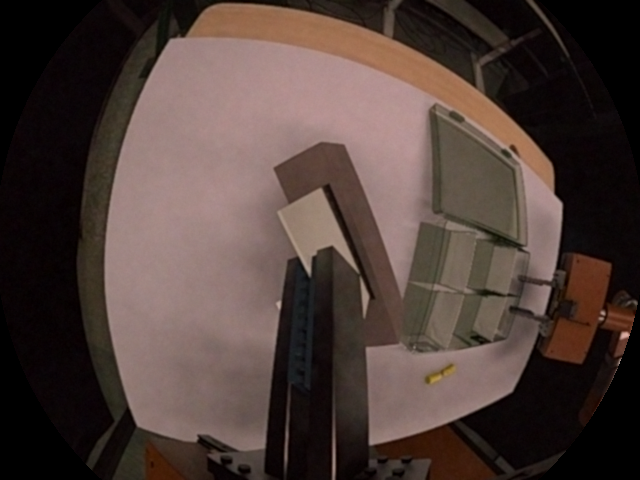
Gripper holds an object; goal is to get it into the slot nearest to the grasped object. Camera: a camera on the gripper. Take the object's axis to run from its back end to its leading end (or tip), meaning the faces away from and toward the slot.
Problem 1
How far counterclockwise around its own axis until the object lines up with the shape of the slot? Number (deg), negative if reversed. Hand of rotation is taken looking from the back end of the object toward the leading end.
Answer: 0
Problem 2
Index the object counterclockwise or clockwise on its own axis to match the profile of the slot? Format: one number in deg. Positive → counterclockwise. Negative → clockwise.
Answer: 0
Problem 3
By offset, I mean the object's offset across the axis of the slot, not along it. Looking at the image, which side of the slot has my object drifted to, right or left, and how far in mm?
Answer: Left, 1.5 mm
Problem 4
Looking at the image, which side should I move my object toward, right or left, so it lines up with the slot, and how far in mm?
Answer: Right, 1.5 mm
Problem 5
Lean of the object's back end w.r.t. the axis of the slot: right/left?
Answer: Right
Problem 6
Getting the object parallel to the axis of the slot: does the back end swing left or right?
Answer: Left
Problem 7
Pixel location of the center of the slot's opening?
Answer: [351, 246]
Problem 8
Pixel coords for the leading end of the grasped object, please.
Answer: [346, 247]
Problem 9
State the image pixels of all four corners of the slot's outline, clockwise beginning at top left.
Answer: [321, 186], [329, 182], [375, 299], [368, 300]
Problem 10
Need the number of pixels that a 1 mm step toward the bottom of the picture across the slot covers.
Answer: 1.9
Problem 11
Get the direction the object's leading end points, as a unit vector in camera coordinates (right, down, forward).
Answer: [0.30, -0.40, 0.87]
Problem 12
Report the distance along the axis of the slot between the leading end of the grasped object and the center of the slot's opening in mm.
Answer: 3.3 mm
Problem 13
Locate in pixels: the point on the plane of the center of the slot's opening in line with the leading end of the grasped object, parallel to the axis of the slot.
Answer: [348, 244]
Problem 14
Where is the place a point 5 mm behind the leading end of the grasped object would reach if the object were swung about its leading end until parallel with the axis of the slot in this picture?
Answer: [343, 251]
